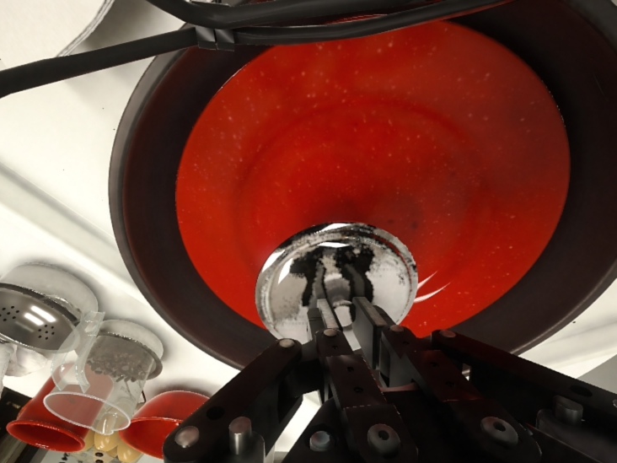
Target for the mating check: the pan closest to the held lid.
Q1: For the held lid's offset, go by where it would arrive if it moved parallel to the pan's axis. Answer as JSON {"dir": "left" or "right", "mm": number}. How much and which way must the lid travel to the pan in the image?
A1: {"dir": "right", "mm": 12.5}
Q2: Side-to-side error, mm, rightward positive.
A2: -12.5 mm
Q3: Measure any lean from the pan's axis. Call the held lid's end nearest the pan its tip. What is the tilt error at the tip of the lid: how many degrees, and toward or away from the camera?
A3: 7.6° away from the camera
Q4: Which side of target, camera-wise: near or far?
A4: Near.
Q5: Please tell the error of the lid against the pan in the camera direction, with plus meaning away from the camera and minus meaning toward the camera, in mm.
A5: -3.7 mm
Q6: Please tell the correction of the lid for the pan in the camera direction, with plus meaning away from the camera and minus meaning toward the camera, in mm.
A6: +3.7 mm
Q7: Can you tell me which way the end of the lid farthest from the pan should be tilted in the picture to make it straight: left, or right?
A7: Left
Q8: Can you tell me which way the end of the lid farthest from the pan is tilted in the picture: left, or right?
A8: Right
